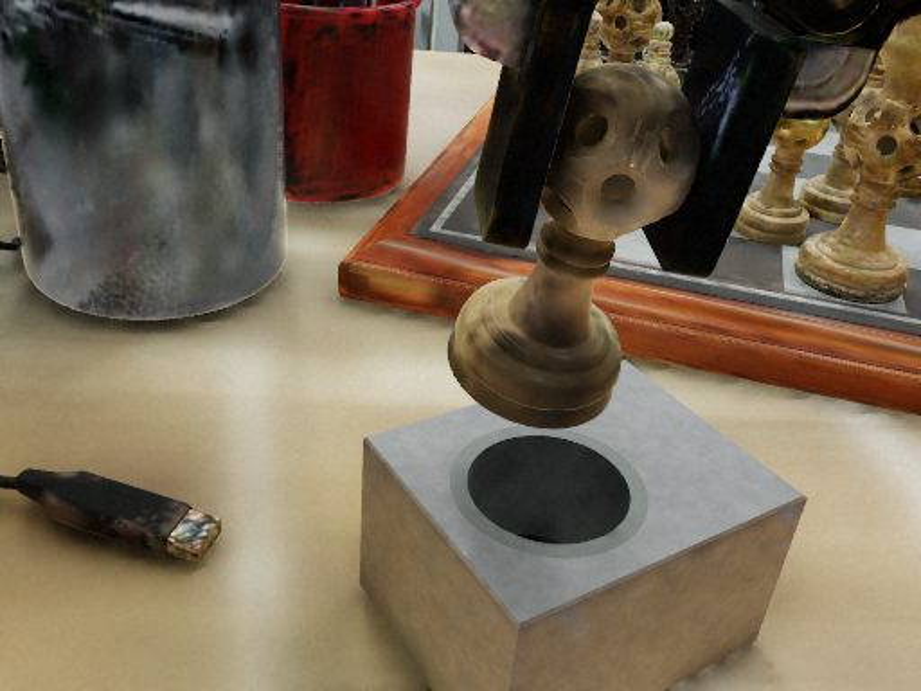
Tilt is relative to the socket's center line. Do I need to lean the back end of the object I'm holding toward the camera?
No.
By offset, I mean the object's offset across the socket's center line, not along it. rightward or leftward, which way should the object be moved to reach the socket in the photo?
rightward
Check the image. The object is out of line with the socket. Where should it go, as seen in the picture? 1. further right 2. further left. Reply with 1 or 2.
1
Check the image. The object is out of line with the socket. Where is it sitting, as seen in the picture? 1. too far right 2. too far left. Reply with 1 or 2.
2
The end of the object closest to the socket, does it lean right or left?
It leans left.
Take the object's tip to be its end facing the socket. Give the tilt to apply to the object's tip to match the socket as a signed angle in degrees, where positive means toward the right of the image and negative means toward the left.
+9.9°
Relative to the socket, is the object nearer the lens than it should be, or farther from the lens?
Farther
